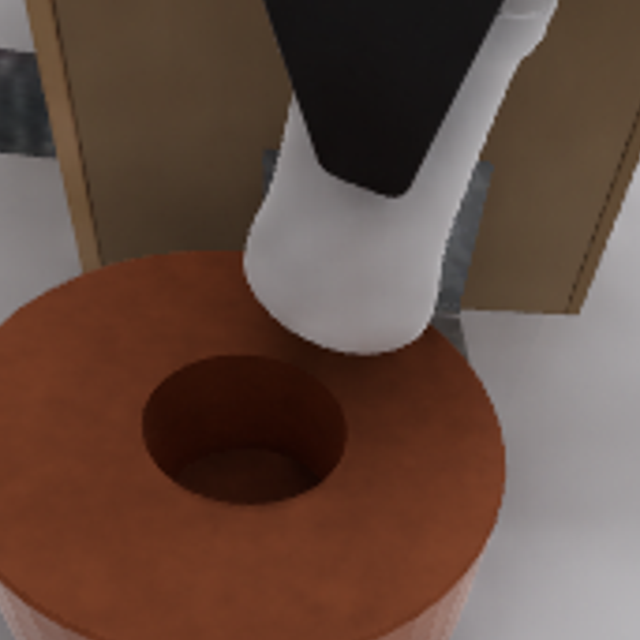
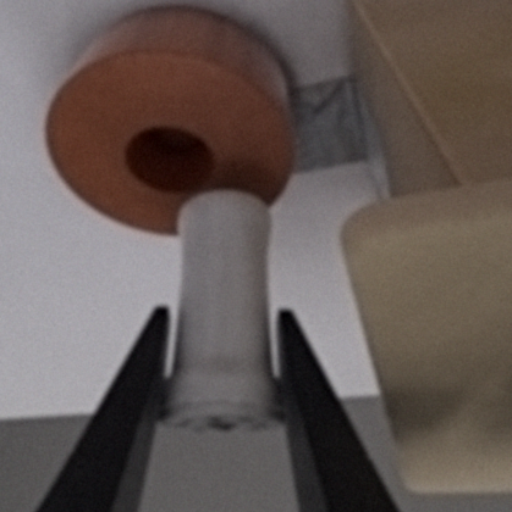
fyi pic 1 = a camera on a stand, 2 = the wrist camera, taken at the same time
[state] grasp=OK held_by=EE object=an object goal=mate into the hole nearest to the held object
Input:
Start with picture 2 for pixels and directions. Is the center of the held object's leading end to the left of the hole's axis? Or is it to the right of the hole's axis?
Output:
Right
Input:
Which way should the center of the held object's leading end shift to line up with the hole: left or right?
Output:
Left
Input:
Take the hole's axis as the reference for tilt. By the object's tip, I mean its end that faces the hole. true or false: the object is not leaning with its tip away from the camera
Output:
true
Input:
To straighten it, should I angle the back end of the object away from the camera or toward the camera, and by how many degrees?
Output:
Toward the camera, 8 degrees
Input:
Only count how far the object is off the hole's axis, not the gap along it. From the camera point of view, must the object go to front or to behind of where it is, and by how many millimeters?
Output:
To front, 6 mm
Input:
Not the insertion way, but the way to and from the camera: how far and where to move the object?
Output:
6 mm closer to the camera
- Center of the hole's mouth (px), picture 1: (247, 425)
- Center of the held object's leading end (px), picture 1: (339, 289)
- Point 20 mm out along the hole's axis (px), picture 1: (245, 332)
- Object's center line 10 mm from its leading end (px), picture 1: (354, 239)
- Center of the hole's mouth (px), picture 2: (169, 161)
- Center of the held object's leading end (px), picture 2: (225, 214)
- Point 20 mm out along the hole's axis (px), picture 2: (159, 206)
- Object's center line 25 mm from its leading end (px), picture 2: (224, 291)
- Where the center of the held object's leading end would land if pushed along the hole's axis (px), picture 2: (227, 182)
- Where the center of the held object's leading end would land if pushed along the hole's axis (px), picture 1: (333, 356)
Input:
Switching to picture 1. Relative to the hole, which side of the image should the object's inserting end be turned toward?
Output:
Right
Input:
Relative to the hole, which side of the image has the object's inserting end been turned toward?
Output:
Left
